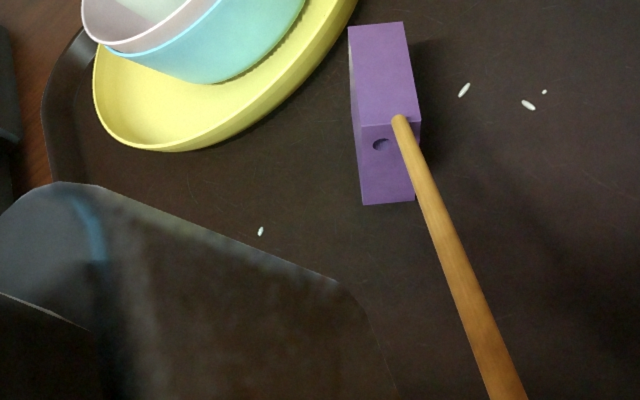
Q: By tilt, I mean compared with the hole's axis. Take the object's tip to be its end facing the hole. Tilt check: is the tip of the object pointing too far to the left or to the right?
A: left
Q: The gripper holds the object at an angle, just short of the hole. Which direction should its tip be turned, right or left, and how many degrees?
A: Right, 7 degrees
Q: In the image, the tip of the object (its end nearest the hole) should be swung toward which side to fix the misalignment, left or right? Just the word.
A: right
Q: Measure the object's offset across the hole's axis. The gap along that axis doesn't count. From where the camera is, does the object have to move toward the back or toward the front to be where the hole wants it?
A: back
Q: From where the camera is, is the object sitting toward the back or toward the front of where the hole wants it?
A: front
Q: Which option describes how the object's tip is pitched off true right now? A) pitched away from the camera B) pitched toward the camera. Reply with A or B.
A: A
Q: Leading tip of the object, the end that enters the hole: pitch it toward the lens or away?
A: Toward the lens
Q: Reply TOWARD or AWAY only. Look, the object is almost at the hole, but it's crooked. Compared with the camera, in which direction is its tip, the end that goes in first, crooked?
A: AWAY
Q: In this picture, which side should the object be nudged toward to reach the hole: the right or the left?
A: It should be nudged toward the left.
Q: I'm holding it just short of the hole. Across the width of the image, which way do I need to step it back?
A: To the left.
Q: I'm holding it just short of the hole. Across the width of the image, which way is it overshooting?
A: To the right.
